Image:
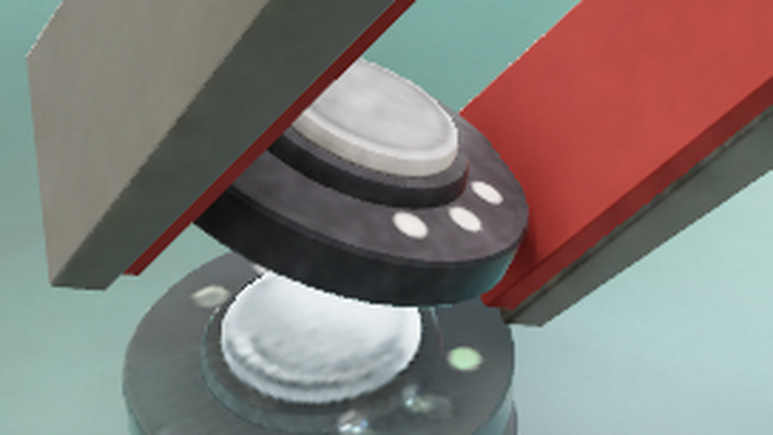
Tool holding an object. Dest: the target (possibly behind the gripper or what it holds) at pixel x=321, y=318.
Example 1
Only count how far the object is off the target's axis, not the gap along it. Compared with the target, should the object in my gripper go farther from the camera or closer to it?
It should go closer to the camera.

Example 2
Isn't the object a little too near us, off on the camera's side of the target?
No

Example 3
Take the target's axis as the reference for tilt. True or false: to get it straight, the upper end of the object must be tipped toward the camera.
True

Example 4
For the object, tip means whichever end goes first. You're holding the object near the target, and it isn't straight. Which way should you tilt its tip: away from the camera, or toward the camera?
away

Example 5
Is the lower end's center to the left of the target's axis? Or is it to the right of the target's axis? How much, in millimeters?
Right, 1.1 mm

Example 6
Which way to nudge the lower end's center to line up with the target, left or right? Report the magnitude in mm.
Left, 1.1 mm
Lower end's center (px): (327, 187)
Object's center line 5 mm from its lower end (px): (349, 144)
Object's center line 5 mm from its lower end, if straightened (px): (325, 145)
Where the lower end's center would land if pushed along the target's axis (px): (332, 281)
